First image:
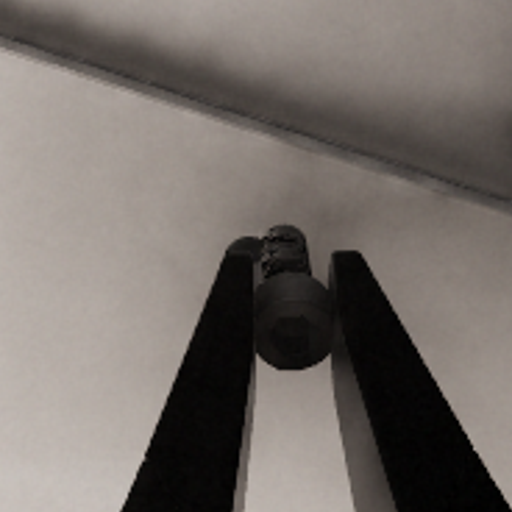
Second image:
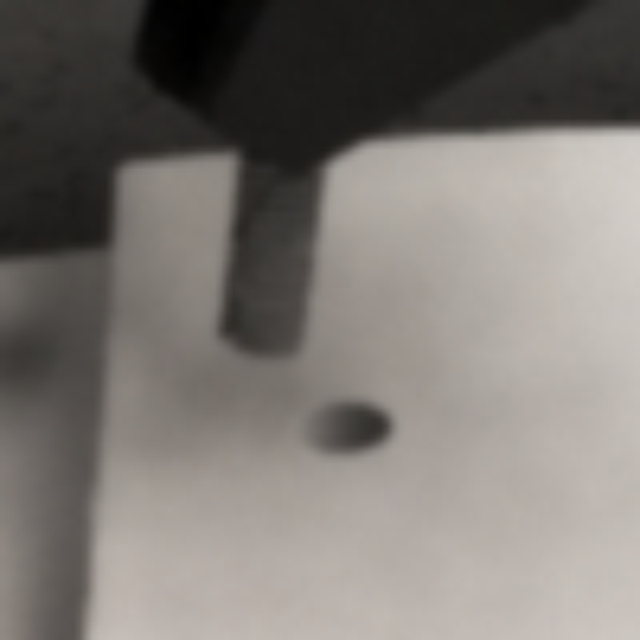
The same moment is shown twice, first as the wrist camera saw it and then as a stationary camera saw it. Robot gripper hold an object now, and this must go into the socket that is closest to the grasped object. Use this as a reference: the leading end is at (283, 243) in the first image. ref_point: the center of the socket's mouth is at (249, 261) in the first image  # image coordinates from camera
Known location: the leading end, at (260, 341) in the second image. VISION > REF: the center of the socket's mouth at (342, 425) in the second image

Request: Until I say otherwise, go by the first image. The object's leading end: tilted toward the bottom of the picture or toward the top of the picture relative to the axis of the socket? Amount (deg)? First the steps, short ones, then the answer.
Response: Leading end at (283, 243)
20 mm back along its center line: (290, 305)
If it were straight, that would be at (287, 277)
The difference has a component of 29.3 px toward the bottom of the picture
At about 6.41 px/mm, that's 29.3 / 6.41 = 4.6 mm
Its rear end leans asin(4.6 / 20) = 13° that way, so its leading end points toward the top of the picture
Answer: up, 13 deg
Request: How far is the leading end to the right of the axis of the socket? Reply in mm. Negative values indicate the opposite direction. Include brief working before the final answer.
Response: Leading end at (283, 243), socket at (249, 261)
Gap along the axis ≈ 7.4 mm
Pushed straight in, it lands at (281, 232)
Its miss has a component of 32.3 px right
Scale that way ≈ 5.56 px/mm
Offset = 32.3 / 5.56 = 5.8 mm
Answer: 5.8
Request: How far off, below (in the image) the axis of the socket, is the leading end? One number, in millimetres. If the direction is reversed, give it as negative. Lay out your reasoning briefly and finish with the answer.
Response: Leading end at (283, 243), socket at (249, 261)
Gap along the axis ≈ 7.4 mm
Pushed straight in, it lands at (281, 232)
Its miss has a component of 28.3 px toward the top of the picture
Scale that way ≈ 5.38 px/mm
Offset = 28.3 / 5.38 = 5.3 mm
Answer: -5.3
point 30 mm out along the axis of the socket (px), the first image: (248, 316)
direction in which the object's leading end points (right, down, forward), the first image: [-0.02, -0.42, 0.91]
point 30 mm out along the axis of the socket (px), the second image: (317, 119)
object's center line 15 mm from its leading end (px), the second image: (279, 187)
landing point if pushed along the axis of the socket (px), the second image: (267, 410)
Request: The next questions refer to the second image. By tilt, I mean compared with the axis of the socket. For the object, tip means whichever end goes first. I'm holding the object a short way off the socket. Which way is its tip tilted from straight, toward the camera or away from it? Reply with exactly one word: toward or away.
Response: toward
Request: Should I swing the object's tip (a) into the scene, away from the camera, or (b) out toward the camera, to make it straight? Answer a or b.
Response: a
